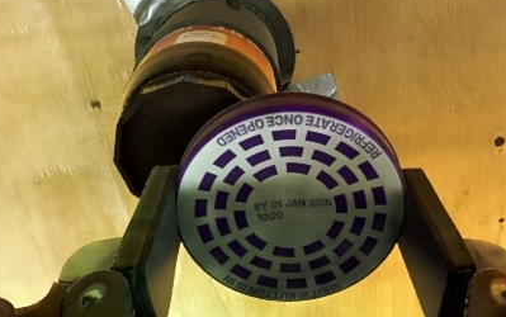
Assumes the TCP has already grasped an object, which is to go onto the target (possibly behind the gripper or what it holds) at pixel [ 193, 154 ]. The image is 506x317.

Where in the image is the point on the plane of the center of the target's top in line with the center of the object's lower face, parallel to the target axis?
[279, 134]
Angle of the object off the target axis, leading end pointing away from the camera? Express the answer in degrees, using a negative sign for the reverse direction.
-1
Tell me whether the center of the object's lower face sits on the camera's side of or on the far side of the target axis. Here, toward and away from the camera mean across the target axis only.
Camera's side
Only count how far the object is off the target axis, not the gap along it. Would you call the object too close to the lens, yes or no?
Yes
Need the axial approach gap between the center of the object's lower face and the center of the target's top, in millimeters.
40
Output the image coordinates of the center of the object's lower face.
[289, 195]
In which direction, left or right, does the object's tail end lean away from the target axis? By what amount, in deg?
4 degrees left
